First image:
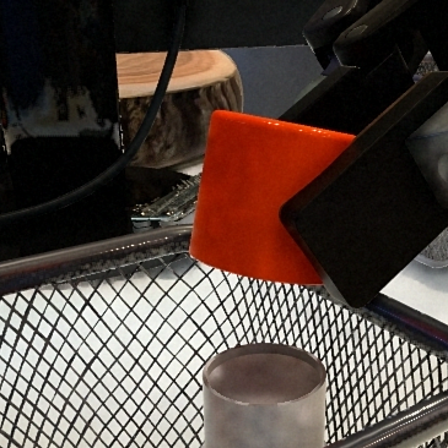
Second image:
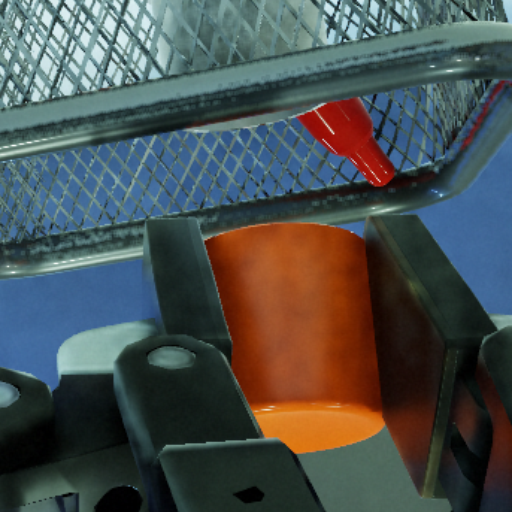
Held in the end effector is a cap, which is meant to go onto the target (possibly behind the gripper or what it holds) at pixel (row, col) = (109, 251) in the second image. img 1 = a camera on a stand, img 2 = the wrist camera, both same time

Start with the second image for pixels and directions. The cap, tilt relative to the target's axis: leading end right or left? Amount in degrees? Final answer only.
right, 3 deg

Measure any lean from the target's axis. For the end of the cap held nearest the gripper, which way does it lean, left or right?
left

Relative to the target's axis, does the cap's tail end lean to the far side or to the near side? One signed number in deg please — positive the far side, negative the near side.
-15

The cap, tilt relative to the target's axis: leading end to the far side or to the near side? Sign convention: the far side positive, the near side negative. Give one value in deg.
15
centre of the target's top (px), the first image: [264, 372]
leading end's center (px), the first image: [264, 264]
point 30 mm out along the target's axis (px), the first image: [265, 223]
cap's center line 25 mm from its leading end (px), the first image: [289, 124]
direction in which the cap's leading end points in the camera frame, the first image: [-0.18, 0.96, 0.21]
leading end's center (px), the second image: [271, 261]
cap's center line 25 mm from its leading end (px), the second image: [286, 432]
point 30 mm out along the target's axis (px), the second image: [283, 317]
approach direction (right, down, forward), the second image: [-0.14, -0.99, 0.06]
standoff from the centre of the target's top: 21.9 mm
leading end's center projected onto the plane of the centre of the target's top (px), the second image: [247, 109]
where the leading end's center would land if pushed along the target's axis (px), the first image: [264, 370]
